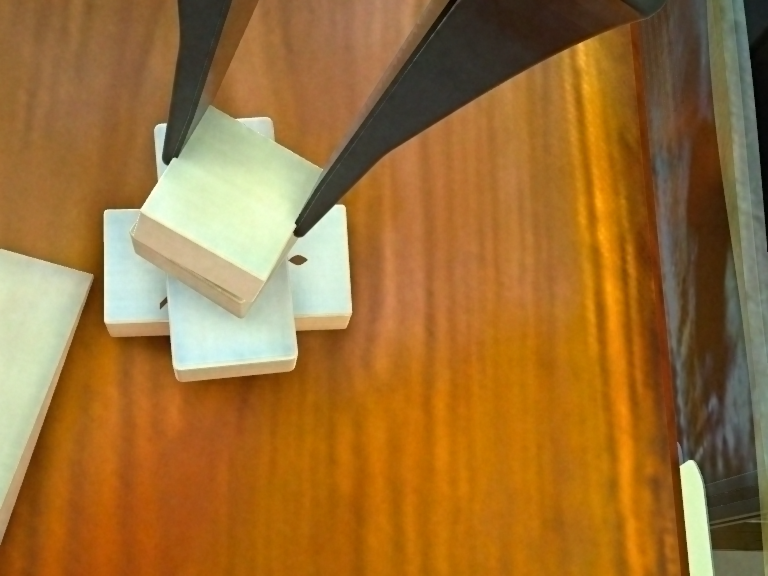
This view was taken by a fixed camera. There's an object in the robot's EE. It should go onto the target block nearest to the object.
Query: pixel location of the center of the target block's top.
[222, 215]

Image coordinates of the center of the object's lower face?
[223, 217]

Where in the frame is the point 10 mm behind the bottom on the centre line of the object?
[232, 198]

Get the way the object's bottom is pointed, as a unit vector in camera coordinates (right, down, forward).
[-0.31, 0.34, 0.89]

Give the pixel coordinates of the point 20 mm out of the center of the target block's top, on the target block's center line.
[221, 182]

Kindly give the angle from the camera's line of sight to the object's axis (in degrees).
25

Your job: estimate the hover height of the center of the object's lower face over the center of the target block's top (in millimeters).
6.9

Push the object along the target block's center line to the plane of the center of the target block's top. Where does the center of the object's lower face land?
[223, 227]

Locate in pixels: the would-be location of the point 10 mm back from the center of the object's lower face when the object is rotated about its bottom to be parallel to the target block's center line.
[223, 201]

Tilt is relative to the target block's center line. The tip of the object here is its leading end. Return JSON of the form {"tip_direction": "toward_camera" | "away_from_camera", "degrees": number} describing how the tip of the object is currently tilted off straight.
{"tip_direction": "toward_camera", "degrees": 4}

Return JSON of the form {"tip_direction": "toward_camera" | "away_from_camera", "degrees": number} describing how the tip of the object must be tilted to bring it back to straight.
{"tip_direction": "away_from_camera", "degrees": 4}

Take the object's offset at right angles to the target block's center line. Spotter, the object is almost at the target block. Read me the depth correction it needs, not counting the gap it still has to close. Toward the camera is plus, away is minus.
-3.0 mm

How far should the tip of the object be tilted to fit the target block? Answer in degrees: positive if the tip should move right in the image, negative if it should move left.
+11°

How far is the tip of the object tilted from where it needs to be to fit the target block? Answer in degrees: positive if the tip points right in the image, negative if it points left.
-11°

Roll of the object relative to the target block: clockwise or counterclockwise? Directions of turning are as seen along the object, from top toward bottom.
counterclockwise

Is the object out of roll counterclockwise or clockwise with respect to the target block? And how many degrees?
5 degrees counterclockwise

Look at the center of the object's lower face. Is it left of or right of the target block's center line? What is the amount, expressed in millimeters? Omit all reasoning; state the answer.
0.2 mm right

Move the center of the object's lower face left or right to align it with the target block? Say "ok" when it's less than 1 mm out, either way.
ok
